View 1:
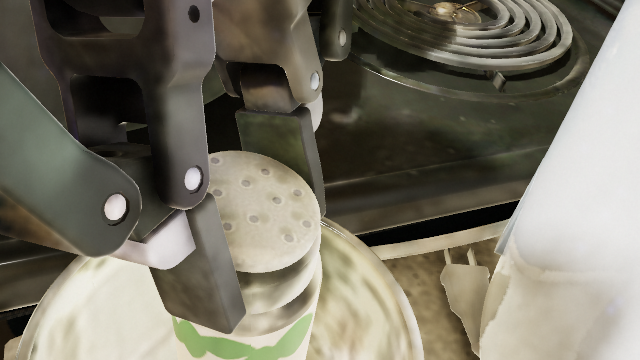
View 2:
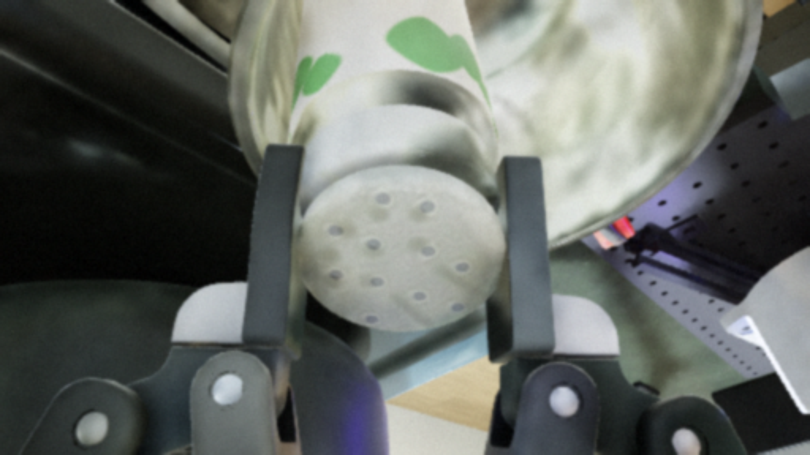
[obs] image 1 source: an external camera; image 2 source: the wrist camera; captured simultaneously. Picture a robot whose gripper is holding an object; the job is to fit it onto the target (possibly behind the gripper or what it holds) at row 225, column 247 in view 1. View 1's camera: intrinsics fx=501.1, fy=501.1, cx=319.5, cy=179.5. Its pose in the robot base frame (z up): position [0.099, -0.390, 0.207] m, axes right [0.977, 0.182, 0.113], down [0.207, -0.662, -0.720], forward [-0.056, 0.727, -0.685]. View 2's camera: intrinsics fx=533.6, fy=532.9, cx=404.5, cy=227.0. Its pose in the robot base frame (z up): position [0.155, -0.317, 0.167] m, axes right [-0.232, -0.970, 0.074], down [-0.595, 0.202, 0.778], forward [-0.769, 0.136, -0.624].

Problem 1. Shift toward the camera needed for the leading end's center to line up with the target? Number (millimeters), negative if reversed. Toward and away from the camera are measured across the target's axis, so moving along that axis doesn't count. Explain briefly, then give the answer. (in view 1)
View 1: leading end at (246, 212), target at (247, 225)
View 2: leading end at (401, 248), target at (400, 226)
Let g be the gap along the axis, d the offset away from view 1's camera, and s the offset to the right in view 1
s ≈ -0.3 mm
In view 1 it looks 3.4 mm out along the axis: 0.65 g + 0.76 d = 3.4
In view 2 it looks -0.1 mm across the axis (right is positive): -0.9 d - 0.44 s = -0.1
Solving: g = 4.9 mm, d = 0.3 mm
Final answer: 0.3
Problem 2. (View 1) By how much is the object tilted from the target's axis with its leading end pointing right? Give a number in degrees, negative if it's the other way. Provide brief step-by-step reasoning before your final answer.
Leading end at (246, 212)
10 mm back along its center line: (255, 187)
If it were straight, that would be at (247, 186)
The difference has a component of 8.4 px right
At about 3.97 px/mm, that's 8.4 / 3.97 = 2.1 mm
Its back end leans asin(2.1 / 10) = 12° that way, so its leading end points left
Final answer: -12
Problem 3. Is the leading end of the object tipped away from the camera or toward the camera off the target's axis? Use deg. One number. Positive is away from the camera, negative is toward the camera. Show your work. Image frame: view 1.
Leading end at (246, 212)
10 mm back along its center line: (255, 187)
If it were straight, that would be at (247, 186)
The difference has a component of 0.7 px toward the camera
At about 2.77 px/mm, that's 0.7 / 2.77 = 0.3 mm
Its back end leans asin(0.3 / 10) = 2° that way, so its leading end points away from the camera
Final answer: 2
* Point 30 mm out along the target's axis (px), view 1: (249, 141)
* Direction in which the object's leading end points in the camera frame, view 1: [-0.32, 0.68, 0.66]
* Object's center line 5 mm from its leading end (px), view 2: (400, 266)
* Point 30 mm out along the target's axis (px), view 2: (412, 370)
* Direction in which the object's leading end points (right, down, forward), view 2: [0.01, -0.64, 0.77]
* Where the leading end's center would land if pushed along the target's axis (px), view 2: (399, 228)
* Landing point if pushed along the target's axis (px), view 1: (246, 224)
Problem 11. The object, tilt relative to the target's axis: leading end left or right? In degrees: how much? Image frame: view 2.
Right, 4°
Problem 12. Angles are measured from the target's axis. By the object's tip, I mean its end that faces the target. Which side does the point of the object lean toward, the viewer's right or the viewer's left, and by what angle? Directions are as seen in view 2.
The viewer's right, 4°
